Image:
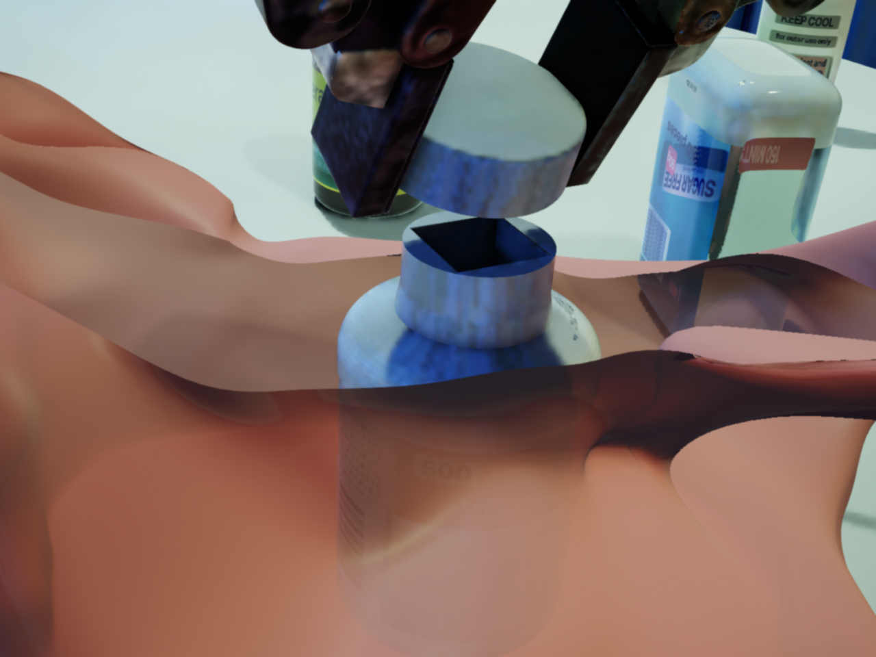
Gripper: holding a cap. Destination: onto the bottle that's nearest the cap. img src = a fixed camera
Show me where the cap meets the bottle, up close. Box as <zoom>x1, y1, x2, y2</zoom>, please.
<zoom>300, 70, 640, 410</zoom>
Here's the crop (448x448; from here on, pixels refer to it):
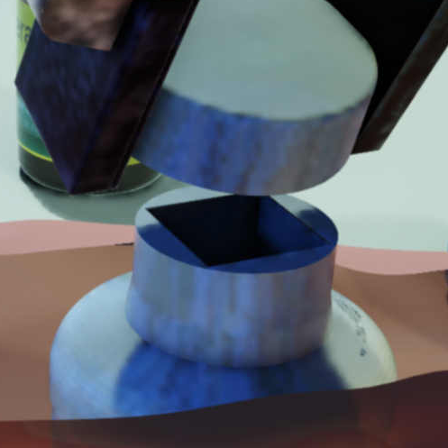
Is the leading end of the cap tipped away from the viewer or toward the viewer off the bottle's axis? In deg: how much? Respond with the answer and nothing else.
12.1° away
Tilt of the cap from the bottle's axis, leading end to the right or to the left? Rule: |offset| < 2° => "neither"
Left
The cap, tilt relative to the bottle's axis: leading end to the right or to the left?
Left
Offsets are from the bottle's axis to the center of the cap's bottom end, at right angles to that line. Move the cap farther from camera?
Yes
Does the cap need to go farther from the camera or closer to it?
Farther from the camera, by 5.2 mm.
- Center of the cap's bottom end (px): (219, 107)
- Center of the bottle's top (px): (236, 225)
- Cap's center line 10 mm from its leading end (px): (236, 47)
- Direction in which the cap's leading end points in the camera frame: [-0.22, 0.71, 0.67]
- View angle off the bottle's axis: 64.4°
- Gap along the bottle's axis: 20.7 mm
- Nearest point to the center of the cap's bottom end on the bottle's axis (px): (247, 96)
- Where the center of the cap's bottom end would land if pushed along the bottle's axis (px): (209, 238)
